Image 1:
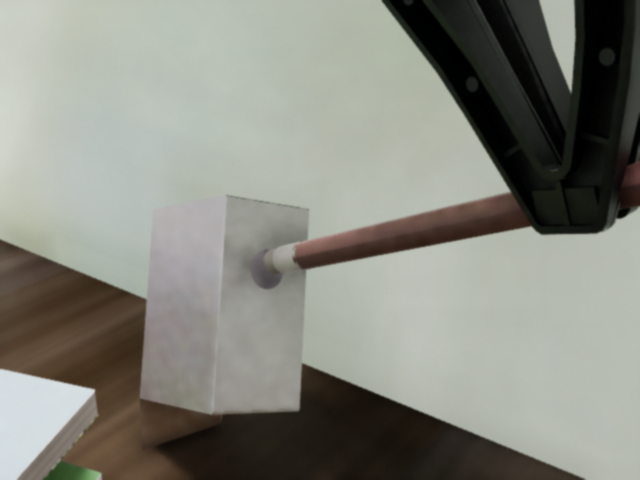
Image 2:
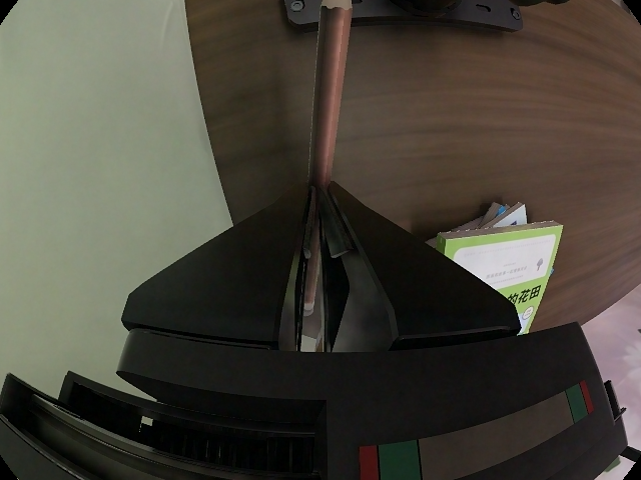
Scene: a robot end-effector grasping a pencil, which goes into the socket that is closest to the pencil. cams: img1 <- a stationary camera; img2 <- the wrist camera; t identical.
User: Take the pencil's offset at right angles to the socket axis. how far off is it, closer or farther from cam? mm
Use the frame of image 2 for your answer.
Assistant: closer, 2.1 mm
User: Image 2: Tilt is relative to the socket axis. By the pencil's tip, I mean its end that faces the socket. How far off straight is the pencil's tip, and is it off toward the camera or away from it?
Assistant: 5°, away from the camera
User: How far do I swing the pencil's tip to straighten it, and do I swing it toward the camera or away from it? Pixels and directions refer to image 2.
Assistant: 5°, toward the camera
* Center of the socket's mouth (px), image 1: (267,269)
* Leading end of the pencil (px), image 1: (271,262)
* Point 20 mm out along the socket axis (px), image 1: (310,267)
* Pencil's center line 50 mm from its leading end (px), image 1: (395,235)
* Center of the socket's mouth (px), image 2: (305,308)
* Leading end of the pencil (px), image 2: (307,308)
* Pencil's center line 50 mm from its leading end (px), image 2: (311,270)
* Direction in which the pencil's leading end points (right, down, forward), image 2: [-0.08, 0.62, 0.78]
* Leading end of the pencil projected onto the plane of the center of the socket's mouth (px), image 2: (307,311)
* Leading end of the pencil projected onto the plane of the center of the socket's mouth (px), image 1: (261,263)
